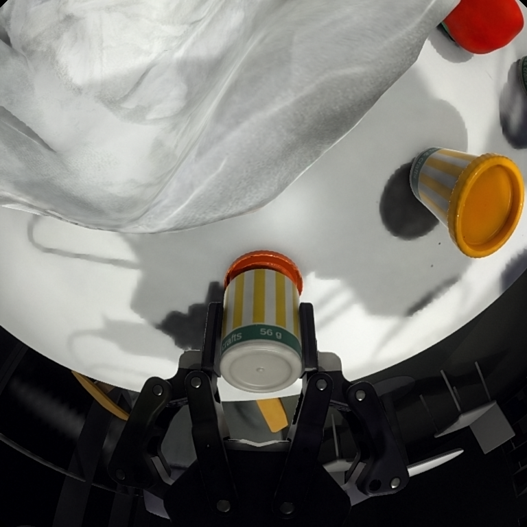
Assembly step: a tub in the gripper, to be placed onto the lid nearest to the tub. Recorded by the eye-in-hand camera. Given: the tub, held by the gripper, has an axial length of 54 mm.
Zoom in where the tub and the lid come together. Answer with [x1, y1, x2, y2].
[140, 210, 340, 410]
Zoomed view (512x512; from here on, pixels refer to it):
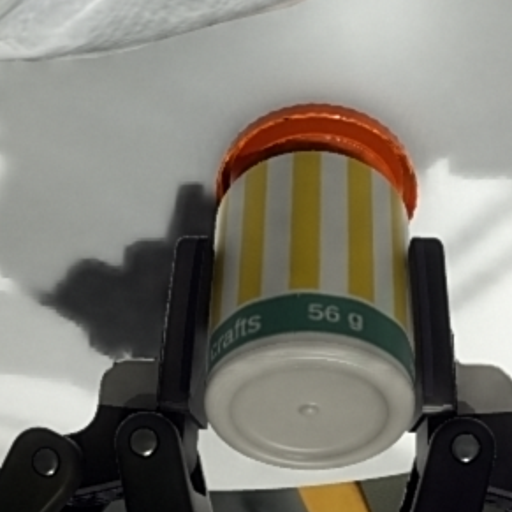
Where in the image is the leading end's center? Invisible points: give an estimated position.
[312, 234]
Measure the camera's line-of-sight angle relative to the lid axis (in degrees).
39.2°
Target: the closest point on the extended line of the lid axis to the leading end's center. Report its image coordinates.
[315, 233]
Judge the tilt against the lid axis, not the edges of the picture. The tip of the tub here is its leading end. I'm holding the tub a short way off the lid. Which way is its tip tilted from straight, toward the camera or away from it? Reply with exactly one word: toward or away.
away
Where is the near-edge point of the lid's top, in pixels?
[318, 133]
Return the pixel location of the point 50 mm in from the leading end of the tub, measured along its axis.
[309, 401]
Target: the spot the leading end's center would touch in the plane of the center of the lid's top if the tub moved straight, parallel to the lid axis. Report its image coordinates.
[313, 204]
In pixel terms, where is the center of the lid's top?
[316, 203]
